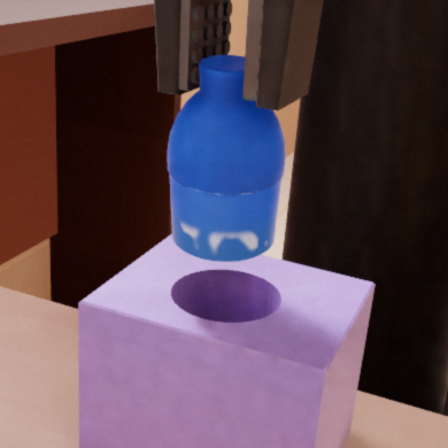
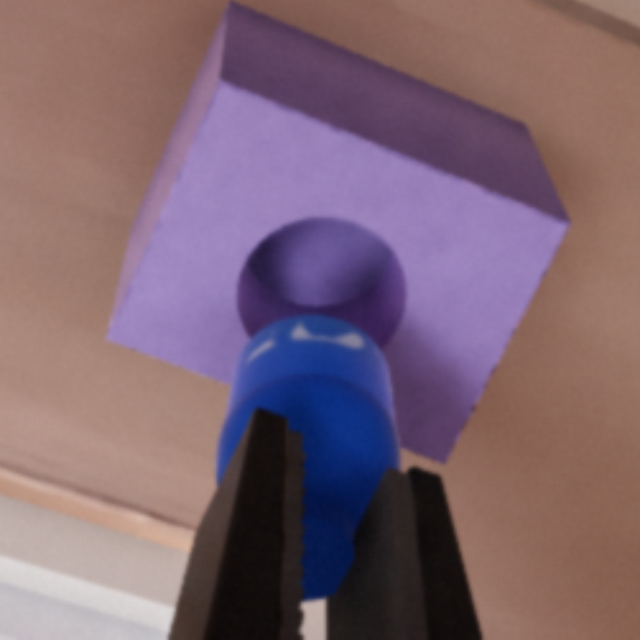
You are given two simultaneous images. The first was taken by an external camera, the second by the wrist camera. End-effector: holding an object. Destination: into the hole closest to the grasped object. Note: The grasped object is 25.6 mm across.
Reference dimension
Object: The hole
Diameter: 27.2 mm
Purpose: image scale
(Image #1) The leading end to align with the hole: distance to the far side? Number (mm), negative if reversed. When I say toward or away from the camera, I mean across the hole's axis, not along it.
+5
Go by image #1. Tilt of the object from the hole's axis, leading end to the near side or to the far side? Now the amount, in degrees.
5° to the far side
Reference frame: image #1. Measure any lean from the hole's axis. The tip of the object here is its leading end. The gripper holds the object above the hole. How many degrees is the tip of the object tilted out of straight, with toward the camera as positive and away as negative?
-5°
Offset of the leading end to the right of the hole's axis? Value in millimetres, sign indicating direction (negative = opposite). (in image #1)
-2
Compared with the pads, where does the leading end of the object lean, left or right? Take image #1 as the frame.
left
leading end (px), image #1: (223, 237)
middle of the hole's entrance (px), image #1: (226, 294)
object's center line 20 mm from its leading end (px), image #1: (226, 157)
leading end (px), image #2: (311, 379)
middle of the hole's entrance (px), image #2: (321, 296)
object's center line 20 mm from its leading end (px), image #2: (308, 461)
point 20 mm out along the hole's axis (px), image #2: (325, 355)
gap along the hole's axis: 18 mm
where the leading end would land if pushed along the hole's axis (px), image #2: (309, 326)
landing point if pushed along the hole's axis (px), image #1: (218, 304)
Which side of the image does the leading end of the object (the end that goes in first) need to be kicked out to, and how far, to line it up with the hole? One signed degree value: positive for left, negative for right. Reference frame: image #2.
3°
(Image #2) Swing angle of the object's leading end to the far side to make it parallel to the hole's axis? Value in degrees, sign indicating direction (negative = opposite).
+5
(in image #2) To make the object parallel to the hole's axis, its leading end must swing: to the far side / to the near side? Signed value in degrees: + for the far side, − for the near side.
+5
